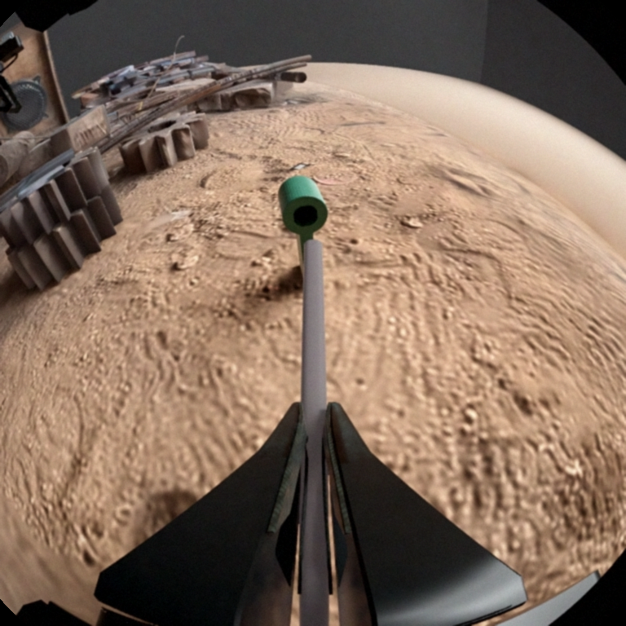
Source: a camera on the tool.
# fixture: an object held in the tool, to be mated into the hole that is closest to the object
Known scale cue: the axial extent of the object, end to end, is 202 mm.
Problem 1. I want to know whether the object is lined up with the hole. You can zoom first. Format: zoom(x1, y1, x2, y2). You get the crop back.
zoom(240, 180, 370, 310)
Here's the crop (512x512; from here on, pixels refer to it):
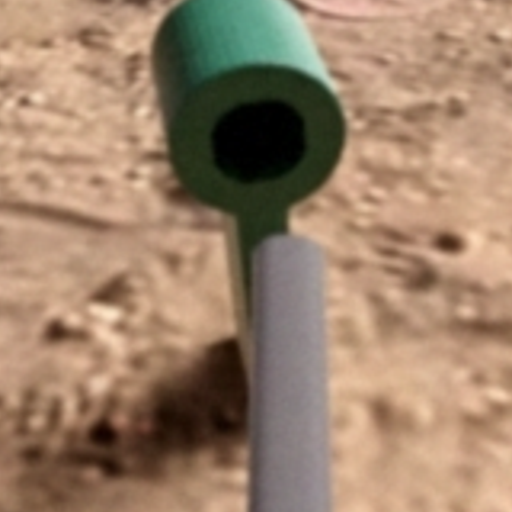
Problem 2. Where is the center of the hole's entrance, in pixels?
(259,142)
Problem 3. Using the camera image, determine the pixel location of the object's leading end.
(289,261)
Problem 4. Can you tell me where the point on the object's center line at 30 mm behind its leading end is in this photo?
(289,436)
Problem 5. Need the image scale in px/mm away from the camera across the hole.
5.3
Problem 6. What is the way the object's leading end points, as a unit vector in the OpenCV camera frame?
[0.00, -0.82, 0.58]
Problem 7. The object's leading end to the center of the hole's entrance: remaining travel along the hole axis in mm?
39 mm
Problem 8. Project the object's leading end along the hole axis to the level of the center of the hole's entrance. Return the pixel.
(243,121)
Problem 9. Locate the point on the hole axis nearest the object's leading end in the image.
(306,284)
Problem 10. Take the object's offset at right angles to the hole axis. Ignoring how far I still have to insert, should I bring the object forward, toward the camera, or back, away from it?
I should bring it back.
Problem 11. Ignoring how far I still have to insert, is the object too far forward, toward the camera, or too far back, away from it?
It's too far forward.
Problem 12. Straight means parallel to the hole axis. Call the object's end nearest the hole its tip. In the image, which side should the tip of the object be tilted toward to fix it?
Left
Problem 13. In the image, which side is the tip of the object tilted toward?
Right
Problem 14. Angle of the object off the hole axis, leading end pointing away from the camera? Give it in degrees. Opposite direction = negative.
-3
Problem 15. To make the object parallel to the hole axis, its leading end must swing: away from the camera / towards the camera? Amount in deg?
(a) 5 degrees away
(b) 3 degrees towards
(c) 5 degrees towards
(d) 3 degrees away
d
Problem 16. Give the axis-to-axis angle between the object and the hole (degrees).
12 degrees
